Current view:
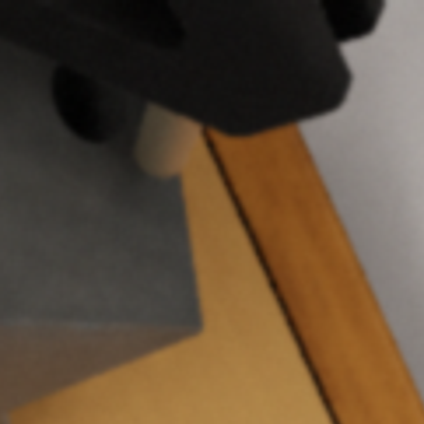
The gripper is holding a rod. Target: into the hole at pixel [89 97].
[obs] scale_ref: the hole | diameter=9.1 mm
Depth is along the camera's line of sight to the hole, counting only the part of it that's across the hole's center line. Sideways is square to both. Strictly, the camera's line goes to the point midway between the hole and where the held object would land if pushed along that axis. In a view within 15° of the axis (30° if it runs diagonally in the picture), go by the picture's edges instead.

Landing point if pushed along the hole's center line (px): [136, 167]

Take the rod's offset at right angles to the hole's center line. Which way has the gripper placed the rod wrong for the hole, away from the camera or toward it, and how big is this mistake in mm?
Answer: Away from the camera, 2 mm.
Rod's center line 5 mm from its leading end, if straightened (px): [193, 140]

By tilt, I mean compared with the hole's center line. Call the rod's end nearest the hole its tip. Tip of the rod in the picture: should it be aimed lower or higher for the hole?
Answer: higher

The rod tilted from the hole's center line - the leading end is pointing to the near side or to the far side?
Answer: Far side

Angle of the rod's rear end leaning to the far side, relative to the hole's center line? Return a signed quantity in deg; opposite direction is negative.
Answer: -18.0
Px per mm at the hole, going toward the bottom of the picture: 10.5
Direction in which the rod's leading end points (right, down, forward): [-0.16, 0.43, 0.89]
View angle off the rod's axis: 34.4 degrees
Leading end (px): [159, 156]
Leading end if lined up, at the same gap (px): [113, 86]
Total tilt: 29.4 degrees
